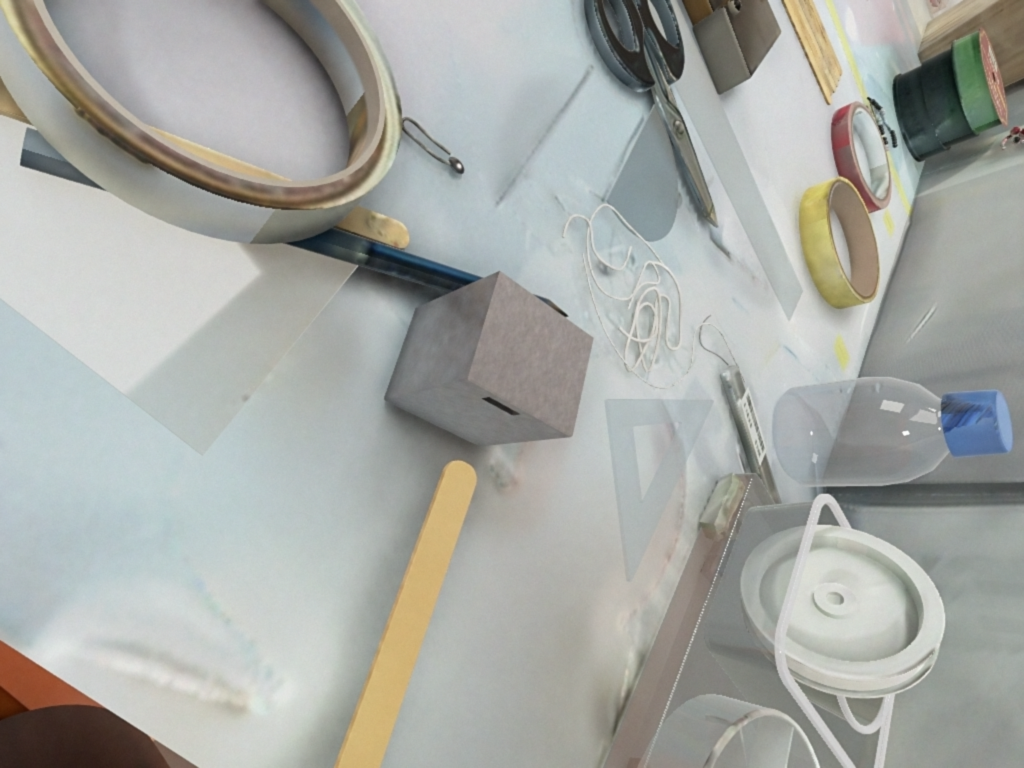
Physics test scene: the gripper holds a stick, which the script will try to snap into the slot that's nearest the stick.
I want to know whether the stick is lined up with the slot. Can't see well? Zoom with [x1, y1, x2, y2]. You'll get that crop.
[290, 330, 600, 640]
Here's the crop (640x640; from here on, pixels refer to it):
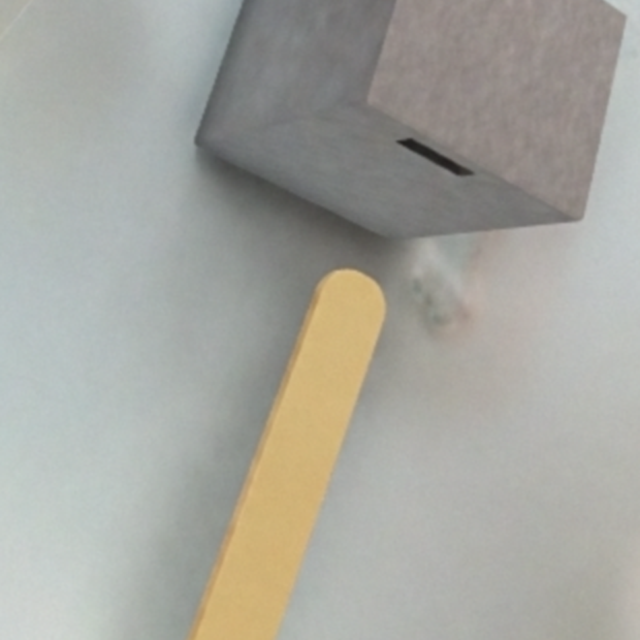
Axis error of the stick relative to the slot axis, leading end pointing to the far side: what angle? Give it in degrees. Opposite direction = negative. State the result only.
2
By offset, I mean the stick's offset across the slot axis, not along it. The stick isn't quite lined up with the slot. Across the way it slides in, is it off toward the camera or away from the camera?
away
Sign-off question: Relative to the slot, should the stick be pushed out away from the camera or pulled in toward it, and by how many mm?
In toward the camera, 6.7 mm
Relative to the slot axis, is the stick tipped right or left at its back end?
Left
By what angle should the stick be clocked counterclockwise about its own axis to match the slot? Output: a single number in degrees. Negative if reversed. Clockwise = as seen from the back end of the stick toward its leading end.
-3
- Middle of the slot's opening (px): (436, 157)
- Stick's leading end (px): (360, 274)
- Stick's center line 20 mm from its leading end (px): (305, 431)
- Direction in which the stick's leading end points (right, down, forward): [0.29, -0.87, 0.40]
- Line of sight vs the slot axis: 70 degrees
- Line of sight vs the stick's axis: 75 degrees
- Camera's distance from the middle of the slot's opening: 15.3 cm
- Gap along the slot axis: 15.0 mm
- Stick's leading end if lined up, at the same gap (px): (405, 273)
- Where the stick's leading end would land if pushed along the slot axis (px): (392, 163)
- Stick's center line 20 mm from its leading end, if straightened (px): (315, 435)
